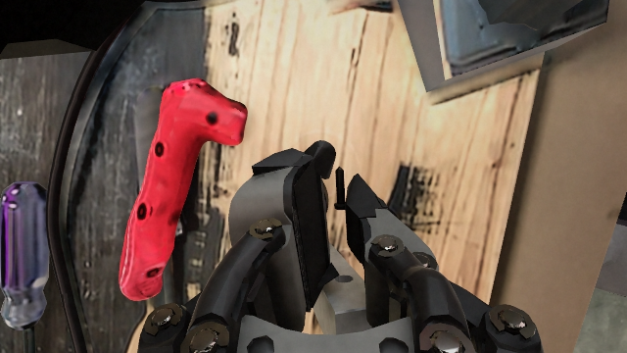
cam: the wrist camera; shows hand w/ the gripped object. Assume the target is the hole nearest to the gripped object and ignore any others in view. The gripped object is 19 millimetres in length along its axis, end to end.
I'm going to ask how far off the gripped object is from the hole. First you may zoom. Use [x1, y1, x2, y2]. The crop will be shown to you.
[250, 90, 450, 290]
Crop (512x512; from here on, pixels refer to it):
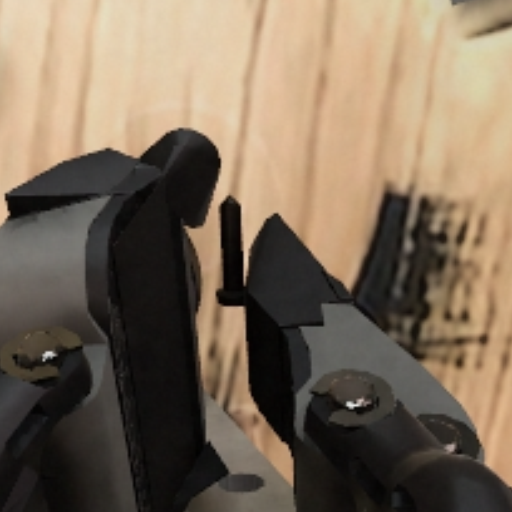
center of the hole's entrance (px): x=241, y=482
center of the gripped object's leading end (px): x=234, y=302
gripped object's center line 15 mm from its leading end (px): x=230, y=217
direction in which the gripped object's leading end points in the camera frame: [0.07, 0.97, 0.24]
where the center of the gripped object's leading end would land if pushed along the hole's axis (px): x=245, y=482
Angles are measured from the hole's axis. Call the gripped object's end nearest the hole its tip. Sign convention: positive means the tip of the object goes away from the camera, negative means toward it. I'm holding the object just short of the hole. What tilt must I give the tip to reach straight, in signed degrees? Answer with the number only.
-9
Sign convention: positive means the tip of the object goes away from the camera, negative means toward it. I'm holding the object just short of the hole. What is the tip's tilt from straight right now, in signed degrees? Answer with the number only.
9
